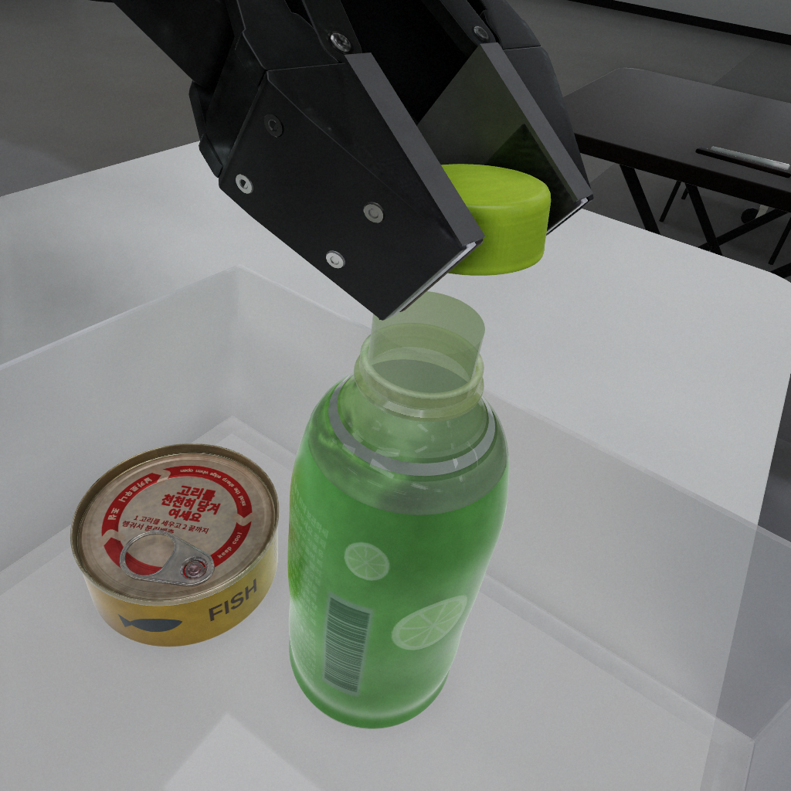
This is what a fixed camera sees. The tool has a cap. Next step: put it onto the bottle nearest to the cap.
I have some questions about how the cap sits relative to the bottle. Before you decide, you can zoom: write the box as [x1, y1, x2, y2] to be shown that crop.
[290, 180, 600, 490]
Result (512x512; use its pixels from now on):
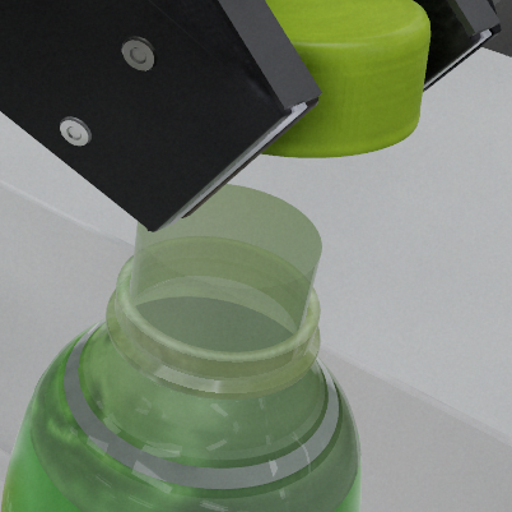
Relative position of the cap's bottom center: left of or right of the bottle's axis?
Right
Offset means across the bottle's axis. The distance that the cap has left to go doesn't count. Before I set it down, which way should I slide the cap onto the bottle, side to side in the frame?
Left
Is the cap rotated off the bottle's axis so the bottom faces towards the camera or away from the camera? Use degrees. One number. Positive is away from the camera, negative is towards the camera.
-5
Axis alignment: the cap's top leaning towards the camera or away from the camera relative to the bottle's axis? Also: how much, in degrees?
5° away
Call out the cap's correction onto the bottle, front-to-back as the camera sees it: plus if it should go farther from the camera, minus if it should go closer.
+3.5 mm
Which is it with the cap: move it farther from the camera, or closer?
Move it farther from the camera, 3.5 mm.
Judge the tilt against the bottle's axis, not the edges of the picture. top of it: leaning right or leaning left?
left
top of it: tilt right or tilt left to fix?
right
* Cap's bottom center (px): [293, 107]
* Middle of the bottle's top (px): [229, 232]
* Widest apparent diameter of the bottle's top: 186 px
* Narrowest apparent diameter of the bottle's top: 101 px
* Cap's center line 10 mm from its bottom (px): [300, 24]
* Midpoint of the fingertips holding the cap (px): [326, 124]
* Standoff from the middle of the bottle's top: 21.3 mm
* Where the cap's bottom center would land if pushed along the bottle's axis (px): [262, 252]
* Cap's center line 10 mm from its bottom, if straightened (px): [309, 27]
